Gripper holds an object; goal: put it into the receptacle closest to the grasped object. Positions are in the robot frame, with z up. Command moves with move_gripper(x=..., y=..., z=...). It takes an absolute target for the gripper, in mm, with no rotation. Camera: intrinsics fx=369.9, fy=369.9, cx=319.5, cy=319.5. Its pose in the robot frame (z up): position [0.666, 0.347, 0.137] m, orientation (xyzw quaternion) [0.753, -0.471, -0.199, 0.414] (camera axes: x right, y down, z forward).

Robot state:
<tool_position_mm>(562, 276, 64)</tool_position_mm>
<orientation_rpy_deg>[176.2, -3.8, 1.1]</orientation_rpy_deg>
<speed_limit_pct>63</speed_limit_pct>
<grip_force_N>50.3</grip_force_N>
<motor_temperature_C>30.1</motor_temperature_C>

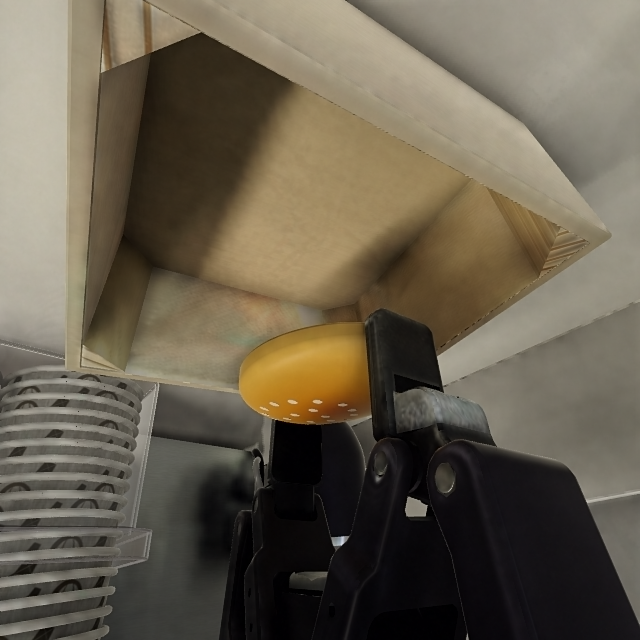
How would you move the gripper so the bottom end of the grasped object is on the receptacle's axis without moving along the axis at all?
move_gripper(x=581, y=297, z=64)
